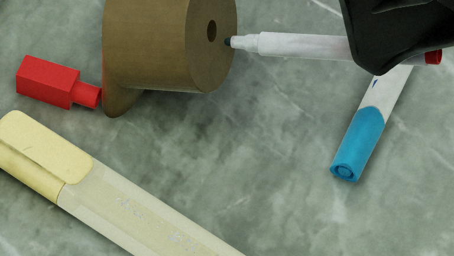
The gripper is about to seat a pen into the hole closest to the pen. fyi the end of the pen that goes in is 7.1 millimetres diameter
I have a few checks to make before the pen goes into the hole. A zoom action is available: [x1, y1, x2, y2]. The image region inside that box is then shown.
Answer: [190, 0, 300, 110]
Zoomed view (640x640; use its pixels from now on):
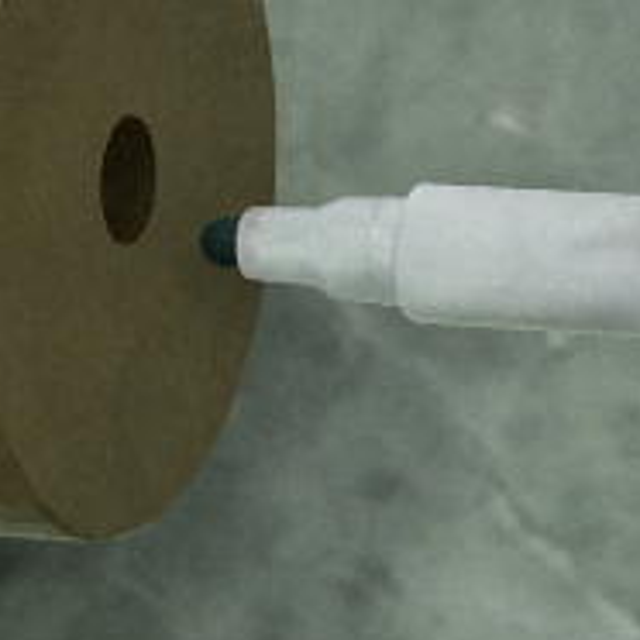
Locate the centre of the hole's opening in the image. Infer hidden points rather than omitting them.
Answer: (128, 180)
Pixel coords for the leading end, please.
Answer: (201, 240)
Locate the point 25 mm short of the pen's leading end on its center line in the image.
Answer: (549, 260)
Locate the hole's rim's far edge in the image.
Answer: (156, 182)
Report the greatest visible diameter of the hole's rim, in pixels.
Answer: 131 px
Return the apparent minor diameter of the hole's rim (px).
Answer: 55 px
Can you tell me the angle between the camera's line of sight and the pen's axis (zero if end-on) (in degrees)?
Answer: 67°
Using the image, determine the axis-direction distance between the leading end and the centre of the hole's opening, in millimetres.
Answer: 5.9 mm
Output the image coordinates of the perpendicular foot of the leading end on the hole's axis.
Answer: (207, 184)
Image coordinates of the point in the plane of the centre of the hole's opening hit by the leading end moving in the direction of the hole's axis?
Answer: (122, 235)
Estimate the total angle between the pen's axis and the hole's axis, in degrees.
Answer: 2°
